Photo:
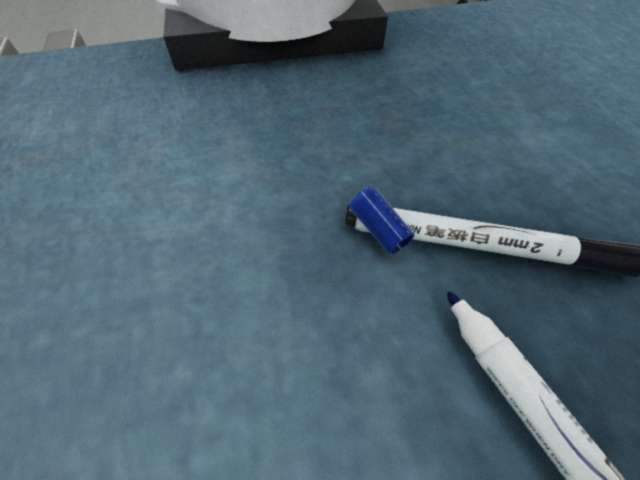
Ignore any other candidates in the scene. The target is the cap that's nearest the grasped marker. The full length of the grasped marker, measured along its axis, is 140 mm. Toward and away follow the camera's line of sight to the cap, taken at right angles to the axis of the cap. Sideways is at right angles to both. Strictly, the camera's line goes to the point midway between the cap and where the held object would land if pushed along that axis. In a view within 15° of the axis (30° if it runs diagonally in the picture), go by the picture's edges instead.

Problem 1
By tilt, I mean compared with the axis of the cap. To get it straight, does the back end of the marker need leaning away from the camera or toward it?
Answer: Away from the camera

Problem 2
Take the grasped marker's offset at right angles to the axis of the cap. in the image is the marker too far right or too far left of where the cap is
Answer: too far right

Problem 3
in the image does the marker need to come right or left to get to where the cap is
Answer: left

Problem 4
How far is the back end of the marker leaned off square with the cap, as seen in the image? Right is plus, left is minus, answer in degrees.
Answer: -3°
